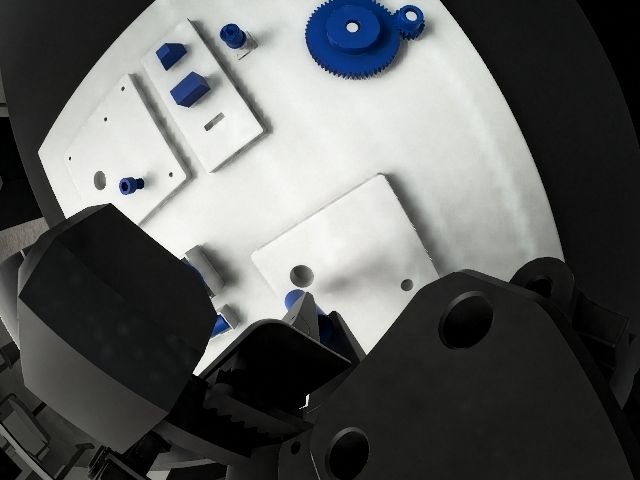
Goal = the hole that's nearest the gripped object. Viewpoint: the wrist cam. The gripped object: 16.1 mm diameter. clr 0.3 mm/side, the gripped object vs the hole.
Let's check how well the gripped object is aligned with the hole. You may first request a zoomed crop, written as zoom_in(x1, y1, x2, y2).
zoom_in(250, 220, 350, 320)
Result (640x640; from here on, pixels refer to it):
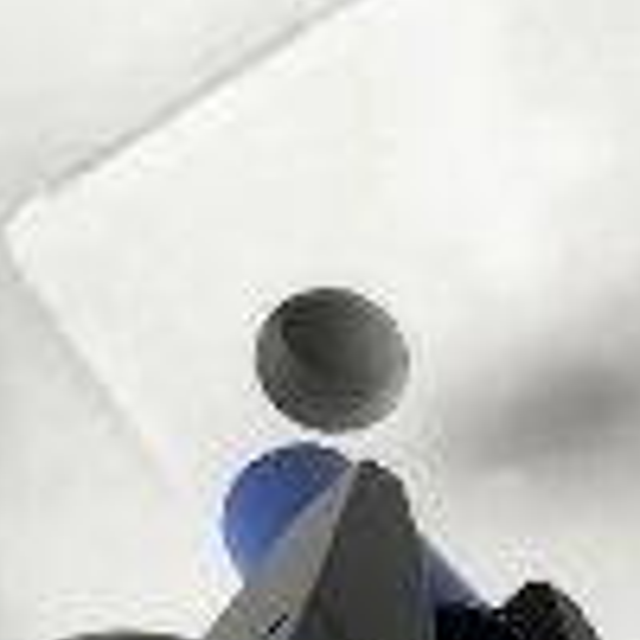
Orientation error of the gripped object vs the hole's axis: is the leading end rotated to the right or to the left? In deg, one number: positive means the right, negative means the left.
-16.9
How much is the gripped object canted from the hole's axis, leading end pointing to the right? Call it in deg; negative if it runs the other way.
-16.9
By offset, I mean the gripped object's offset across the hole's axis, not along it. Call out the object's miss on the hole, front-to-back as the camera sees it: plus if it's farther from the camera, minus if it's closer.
+9.2 mm
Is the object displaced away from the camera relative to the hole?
Yes
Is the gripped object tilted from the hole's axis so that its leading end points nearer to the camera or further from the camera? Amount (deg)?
Further, 17.2°
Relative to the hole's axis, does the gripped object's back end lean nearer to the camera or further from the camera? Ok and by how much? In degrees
Nearer, 17.2°
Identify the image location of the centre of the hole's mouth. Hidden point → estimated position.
(332, 362)
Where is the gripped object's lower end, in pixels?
(298, 519)
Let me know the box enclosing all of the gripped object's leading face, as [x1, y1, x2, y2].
[219, 441, 376, 594]
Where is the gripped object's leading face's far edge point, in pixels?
(279, 593)
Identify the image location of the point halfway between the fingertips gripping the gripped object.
(411, 559)
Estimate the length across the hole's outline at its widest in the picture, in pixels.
157 px
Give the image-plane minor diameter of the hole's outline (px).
141 px
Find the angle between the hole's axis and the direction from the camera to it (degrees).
24.6°
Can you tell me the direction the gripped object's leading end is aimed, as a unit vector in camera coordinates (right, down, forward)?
[-0.29, -0.09, 0.95]
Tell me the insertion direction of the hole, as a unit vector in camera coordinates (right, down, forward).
[0.08, -0.27, 0.96]
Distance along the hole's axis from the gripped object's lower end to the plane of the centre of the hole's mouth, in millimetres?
18.3 mm
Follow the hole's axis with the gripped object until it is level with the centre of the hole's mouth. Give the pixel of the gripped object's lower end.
(325, 440)
